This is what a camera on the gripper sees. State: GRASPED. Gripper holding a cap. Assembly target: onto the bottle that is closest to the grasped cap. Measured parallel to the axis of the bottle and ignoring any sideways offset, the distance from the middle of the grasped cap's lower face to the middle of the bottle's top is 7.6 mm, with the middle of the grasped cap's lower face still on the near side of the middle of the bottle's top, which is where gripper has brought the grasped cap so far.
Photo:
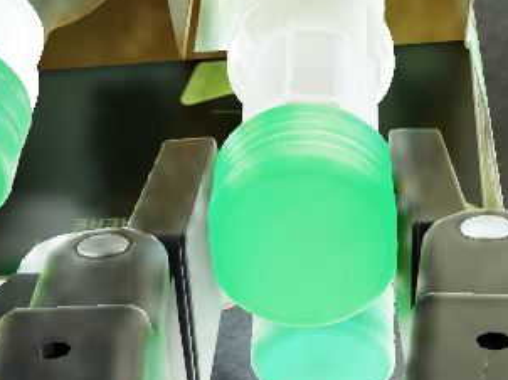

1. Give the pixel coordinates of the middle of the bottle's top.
(307, 144)
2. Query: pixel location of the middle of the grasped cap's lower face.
(305, 181)
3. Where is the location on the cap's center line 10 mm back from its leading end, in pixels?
(303, 218)
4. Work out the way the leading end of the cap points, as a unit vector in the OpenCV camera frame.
[0.11, -0.52, 0.85]
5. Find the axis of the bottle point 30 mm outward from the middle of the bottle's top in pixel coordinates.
(304, 310)
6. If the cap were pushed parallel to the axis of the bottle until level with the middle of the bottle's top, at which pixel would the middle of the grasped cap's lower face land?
(306, 143)
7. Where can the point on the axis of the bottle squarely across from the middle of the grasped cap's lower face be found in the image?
(307, 182)
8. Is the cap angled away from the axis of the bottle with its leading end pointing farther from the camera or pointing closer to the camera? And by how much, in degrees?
17° farther
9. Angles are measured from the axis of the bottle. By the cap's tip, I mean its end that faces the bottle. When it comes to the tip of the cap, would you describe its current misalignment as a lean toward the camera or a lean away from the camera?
Away
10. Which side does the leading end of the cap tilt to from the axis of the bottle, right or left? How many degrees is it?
1° right
